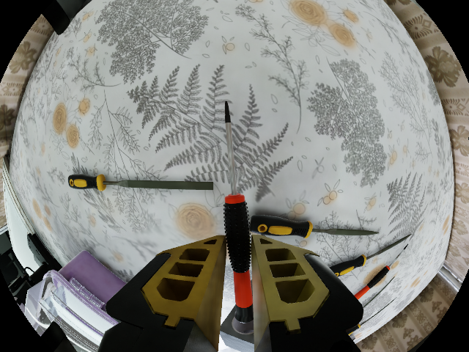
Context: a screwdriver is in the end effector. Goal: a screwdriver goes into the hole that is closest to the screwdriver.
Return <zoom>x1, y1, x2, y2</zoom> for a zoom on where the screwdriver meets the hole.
<zoom>200, 242, 310, 352</zoom>
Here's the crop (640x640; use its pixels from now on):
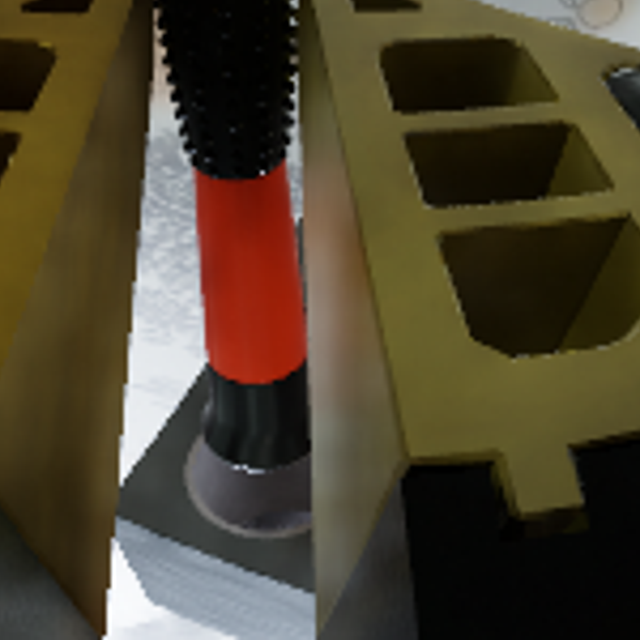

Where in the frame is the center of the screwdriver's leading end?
[264, 430]

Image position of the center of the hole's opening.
[270, 467]

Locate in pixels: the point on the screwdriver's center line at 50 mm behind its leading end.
[237, 139]

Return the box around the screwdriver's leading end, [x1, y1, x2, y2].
[202, 388, 326, 475]

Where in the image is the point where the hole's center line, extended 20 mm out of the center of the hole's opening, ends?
[259, 403]

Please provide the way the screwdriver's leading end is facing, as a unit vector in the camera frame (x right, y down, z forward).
[0.09, 0.99, 0.09]

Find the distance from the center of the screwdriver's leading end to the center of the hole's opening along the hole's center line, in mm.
15 mm

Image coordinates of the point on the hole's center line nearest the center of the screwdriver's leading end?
[262, 419]

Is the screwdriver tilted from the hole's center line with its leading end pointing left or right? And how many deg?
Left, 2 degrees

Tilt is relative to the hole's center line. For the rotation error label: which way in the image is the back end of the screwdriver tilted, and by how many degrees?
Right, 2°

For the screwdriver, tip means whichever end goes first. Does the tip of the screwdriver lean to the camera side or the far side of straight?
It leans to the camera side, by 9°.

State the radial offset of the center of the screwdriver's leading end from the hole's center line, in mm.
2 mm

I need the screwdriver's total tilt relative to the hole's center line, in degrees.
9 degrees
